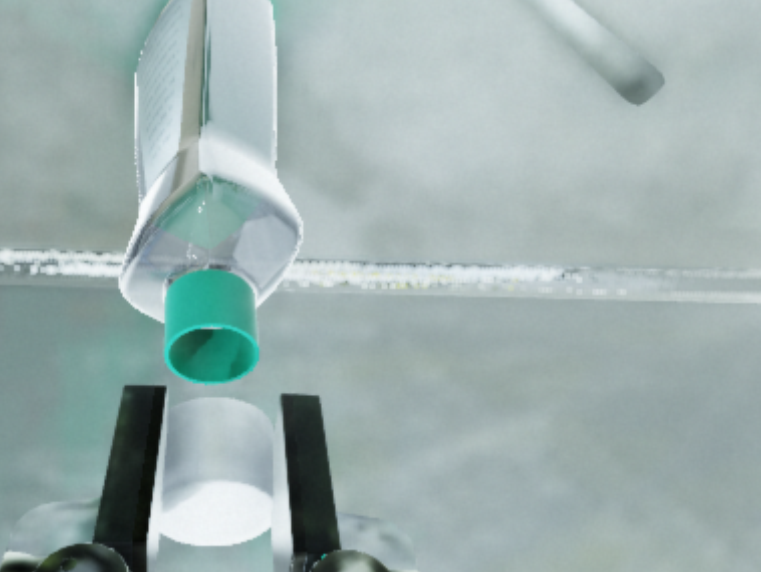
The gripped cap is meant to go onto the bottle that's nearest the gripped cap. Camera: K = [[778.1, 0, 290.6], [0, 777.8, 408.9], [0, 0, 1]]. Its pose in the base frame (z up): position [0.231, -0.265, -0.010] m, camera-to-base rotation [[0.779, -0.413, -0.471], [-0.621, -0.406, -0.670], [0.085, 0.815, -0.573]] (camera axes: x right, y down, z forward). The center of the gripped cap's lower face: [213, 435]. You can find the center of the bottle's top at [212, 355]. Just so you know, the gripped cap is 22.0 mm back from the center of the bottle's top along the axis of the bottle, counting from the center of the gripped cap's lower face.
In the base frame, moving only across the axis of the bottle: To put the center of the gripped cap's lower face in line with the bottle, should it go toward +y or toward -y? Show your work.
Move to the right ≈ 0.3 mm, along [0.74, -0.67, 0.00]
Move away from the viewer ≈ 2.9 mm, along [-0.67, -0.74, 0.00]
y: 0.3 × -0.67 + 2.9 × -0.74 = -2.3 mm
=> -y
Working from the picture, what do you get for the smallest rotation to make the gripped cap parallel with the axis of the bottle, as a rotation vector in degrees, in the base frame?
[3, -2, 0]
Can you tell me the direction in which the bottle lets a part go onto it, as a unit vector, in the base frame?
[0.00, 0.00, -1.00]
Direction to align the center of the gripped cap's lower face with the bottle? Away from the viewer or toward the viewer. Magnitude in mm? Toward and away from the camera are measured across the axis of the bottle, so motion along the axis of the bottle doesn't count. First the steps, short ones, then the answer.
Leading end at [213, 435], bottle at [212, 355]
Gap along the axis ≈ 22.0 mm
Pushed straight on, it lands at [210, 347]
Its miss has a component of 8.7 px toward the viewer
Scale that way ≈ 3.04 px/mm
Offset = 8.7 / 3.04 = 2.9 mm
=> away, 2.9 mm
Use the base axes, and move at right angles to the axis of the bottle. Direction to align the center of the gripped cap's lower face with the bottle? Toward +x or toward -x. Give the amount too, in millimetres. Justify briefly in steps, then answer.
Move to the right ≈ 0.3 mm, along [0.74, -0.67, 0.00]
Move away from the viewer ≈ 2.9 mm, along [-0.67, -0.74, 0.00]
x: 0.3 × 0.74 + 2.9 × -0.67 = -1.7 mm
=> -x, 1.7 mm
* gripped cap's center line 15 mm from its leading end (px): [214, 501]
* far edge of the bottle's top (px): [213, 384]
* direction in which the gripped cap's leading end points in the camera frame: [-0.08, -0.78, 0.62]
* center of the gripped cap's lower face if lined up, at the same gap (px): [215, 443]
